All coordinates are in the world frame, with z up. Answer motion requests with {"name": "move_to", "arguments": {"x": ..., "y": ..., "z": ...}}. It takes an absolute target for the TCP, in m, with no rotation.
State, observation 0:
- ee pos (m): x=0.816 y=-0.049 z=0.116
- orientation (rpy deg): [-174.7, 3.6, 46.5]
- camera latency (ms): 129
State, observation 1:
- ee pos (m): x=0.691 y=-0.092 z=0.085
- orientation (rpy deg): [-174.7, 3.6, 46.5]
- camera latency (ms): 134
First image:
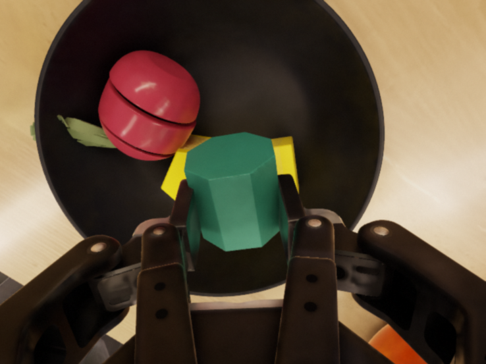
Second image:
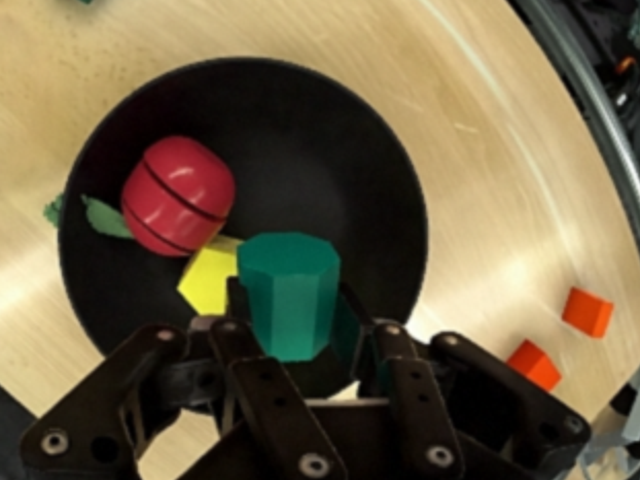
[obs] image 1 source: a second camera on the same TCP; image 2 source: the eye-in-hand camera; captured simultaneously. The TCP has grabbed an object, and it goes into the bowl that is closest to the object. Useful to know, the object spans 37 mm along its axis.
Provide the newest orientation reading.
[-174.7, 3.6, 46.5]

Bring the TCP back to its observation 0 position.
{"name": "move_to", "arguments": {"x": 0.816, "y": -0.049, "z": 0.116}}
